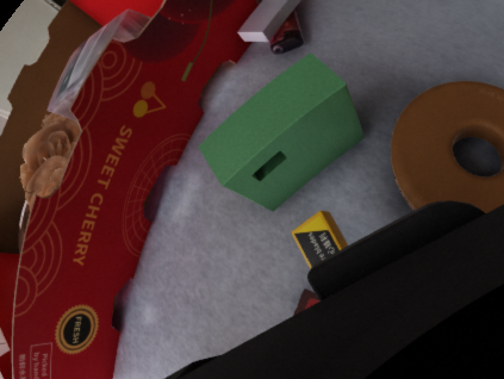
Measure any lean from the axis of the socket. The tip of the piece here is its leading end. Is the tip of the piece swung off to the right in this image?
Yes.

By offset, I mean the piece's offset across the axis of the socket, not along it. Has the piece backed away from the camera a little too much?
No

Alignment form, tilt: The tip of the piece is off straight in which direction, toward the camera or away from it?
The tip is off straight by 4° toward the camera.
